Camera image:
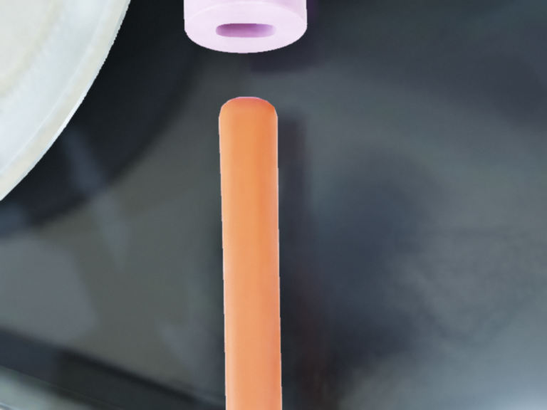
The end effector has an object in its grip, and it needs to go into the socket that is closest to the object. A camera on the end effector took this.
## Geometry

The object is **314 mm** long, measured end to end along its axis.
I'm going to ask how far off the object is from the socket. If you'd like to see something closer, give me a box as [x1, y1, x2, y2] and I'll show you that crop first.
[60, 0, 390, 330]
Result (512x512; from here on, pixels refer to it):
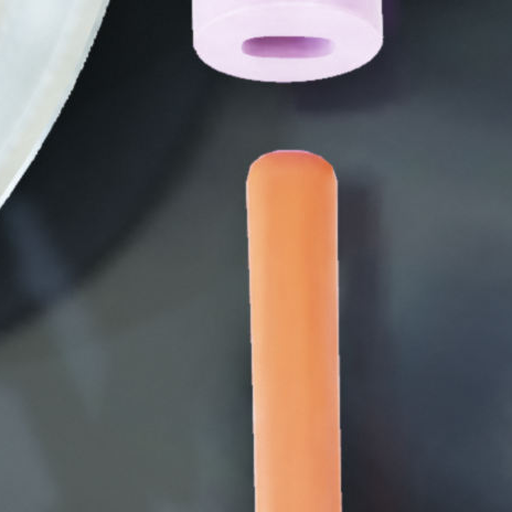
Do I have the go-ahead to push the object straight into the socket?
No. Swing the object's rear end 10 degrees farther from the camera, pivoting on its leading end. Then slide it straight in.
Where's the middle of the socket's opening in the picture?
[288, 47]
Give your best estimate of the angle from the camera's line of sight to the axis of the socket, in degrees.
67
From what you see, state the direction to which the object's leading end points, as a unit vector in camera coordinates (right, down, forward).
[-0.03, -0.95, 0.30]
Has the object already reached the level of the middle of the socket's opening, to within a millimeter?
no
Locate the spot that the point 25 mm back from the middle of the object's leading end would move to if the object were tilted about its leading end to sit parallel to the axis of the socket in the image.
[296, 289]
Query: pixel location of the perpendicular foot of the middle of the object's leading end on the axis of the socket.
[292, 155]
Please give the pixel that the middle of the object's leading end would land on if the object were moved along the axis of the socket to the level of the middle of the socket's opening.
[287, 47]
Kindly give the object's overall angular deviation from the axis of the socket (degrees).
10
